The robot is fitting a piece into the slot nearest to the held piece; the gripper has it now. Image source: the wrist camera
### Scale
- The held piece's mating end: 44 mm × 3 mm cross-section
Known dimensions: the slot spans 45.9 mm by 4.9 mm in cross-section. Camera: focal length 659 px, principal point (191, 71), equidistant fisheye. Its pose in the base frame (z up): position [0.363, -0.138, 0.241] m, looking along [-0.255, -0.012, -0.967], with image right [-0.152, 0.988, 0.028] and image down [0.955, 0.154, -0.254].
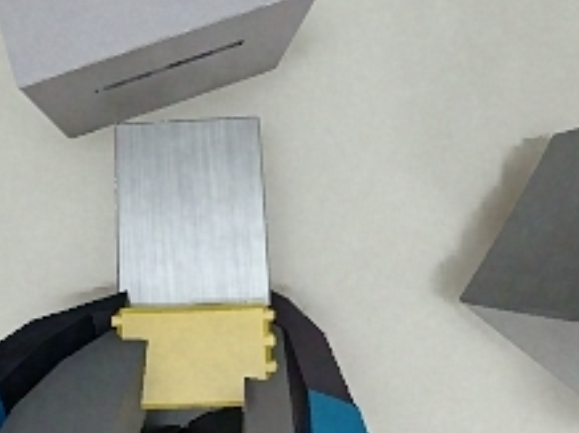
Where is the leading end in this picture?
(187, 120)
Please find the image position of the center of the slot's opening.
(170, 66)
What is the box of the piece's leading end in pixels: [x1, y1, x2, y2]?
[117, 115, 256, 125]
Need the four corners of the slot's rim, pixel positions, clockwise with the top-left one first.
(94, 90), (244, 39), (242, 44), (96, 94)
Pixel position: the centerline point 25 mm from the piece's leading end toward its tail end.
(190, 201)
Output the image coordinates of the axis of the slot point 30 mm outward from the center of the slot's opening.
(205, 163)
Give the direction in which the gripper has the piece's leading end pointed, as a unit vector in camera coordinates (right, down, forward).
[-0.04, -0.94, 0.35]
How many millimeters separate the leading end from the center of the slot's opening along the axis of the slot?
14.5 mm
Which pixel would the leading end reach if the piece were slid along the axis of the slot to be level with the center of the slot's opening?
(171, 77)
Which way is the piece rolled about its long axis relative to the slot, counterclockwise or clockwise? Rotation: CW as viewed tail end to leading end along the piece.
Counterclockwise
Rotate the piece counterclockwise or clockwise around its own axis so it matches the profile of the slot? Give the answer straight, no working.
Clockwise
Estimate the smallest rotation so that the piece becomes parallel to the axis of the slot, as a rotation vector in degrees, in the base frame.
[-3, 5, 18]
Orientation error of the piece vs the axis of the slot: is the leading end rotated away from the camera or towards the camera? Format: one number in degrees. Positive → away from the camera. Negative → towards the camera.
7.6
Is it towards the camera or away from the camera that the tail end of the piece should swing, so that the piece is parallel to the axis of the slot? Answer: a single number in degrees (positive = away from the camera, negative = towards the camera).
7.6
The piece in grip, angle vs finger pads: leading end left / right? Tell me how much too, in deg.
2.1° left
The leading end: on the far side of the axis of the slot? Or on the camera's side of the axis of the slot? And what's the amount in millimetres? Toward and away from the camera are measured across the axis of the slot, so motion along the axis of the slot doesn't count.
Hard to tell from this view: somewhere between 5.0 mm to the far side and 18.0 mm to the far side. A closer look or another angle would help.
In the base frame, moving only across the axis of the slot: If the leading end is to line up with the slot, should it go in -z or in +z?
+z
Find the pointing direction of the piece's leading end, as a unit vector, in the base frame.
[-0.98, -0.19, -0.10]
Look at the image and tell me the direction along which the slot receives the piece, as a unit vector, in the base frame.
[-0.88, -0.48, 0.00]
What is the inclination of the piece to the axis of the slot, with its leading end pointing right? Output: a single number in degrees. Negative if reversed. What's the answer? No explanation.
17.0
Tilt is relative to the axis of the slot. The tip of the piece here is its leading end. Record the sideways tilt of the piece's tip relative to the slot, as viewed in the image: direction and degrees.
Right, 17.0°
